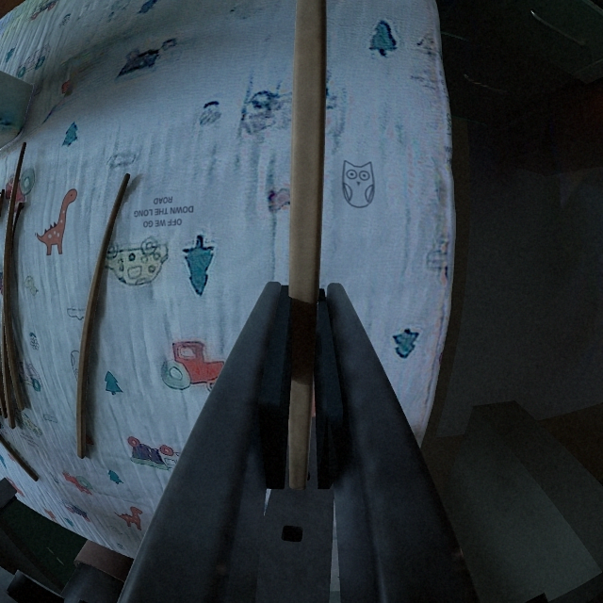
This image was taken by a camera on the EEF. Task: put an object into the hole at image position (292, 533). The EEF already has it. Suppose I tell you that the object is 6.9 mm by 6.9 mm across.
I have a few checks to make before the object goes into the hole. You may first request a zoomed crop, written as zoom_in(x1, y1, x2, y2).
zoom_in(230, 420, 380, 570)
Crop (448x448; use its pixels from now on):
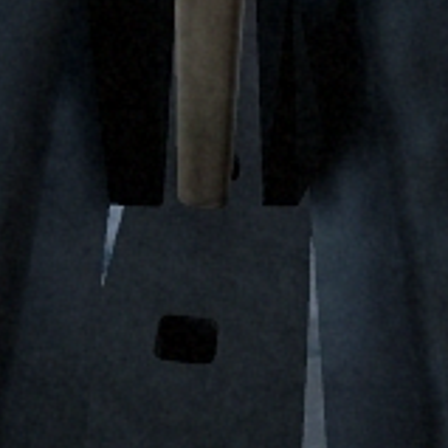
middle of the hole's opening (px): x=186, y=339
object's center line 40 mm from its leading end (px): x=210, y=14
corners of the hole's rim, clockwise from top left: x=160, y=312, x=220, y=319, x=214, y=365, x=151, y=358
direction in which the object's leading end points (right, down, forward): [-0.02, 0.90, 0.43]
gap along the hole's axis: 9.7 mm
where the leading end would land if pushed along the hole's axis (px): x=203, y=235
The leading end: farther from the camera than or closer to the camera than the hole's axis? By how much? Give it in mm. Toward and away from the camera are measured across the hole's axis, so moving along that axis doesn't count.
farther, 19.1 mm
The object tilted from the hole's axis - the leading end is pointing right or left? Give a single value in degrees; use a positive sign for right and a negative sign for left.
0
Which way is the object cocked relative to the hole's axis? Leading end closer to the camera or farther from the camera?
farther
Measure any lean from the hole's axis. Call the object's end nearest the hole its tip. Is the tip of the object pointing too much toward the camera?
No
